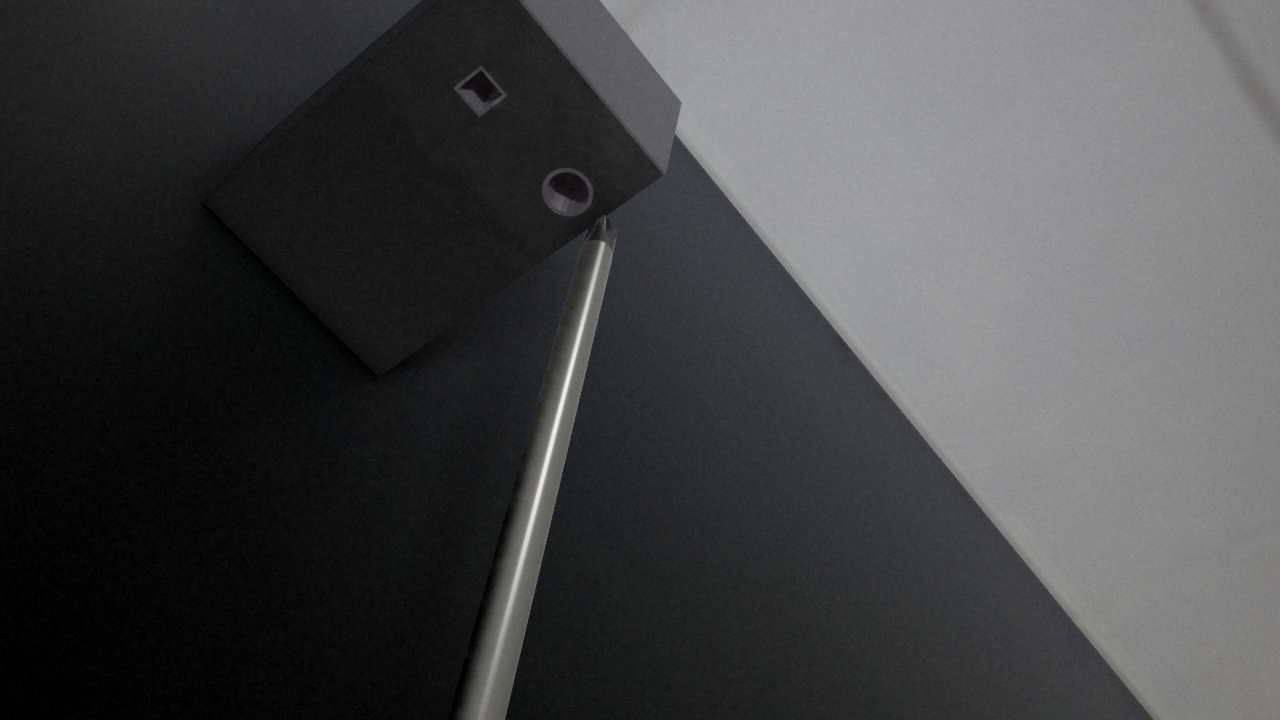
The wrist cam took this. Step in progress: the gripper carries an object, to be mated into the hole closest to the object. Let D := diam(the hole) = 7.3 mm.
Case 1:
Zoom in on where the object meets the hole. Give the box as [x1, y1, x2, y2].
[530, 140, 730, 340]
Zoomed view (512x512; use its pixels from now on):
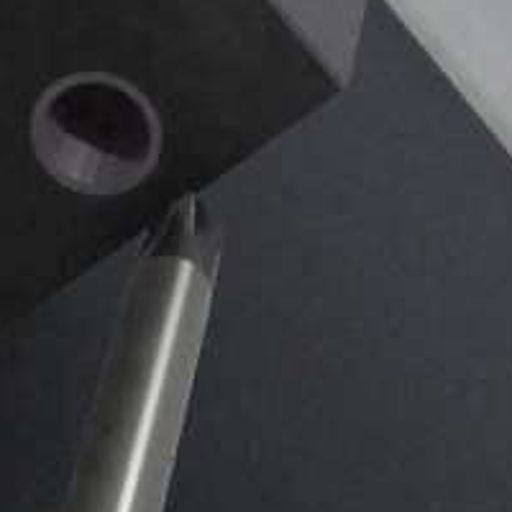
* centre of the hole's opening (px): [96, 133]
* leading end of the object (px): [192, 201]
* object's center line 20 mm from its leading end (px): [154, 346]
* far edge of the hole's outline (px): [80, 181]
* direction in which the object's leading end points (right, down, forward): [0.09, -0.54, 0.84]
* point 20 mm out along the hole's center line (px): [45, 267]
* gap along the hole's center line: 2 mm
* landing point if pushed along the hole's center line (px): [195, 191]
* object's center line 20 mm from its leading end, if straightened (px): [150, 340]
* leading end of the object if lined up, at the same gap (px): [92, 143]

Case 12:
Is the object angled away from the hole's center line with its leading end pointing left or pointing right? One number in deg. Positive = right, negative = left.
-1.1

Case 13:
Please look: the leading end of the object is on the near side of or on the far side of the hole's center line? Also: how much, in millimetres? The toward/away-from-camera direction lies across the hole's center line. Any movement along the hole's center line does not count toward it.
2 mm to the far side

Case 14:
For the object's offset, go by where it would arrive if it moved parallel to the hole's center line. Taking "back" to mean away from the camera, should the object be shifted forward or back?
forward

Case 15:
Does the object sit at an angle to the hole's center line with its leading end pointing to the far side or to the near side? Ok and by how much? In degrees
1.0° to the near side

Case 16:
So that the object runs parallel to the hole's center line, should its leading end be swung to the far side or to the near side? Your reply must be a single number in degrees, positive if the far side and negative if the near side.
1.0
